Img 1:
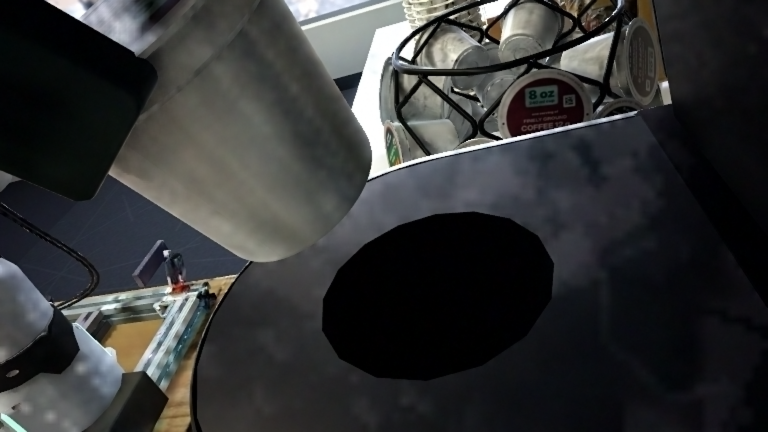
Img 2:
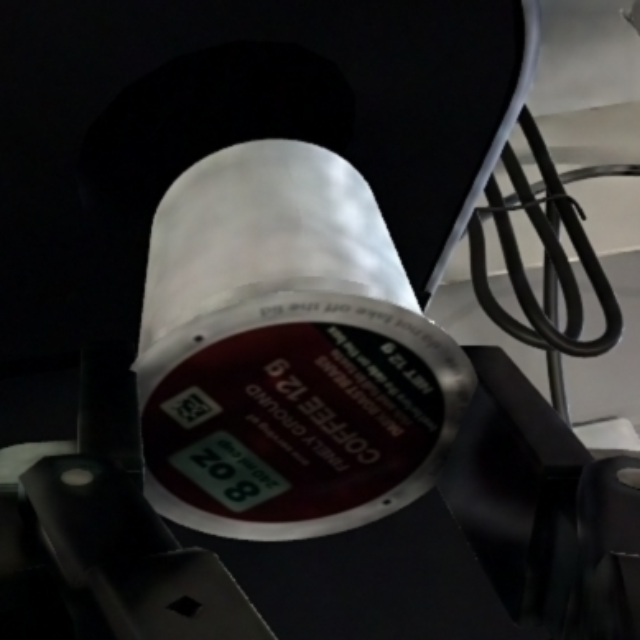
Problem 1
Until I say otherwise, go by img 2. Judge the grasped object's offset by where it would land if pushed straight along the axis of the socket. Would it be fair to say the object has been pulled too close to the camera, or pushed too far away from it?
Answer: pulled

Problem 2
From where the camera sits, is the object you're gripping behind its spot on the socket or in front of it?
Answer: In front

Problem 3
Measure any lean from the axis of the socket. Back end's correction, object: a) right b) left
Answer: a

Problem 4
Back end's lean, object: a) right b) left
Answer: b

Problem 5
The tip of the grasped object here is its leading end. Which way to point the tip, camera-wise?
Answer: Toward the camera.

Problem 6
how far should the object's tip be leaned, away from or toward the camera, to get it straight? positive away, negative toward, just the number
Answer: -16.4°
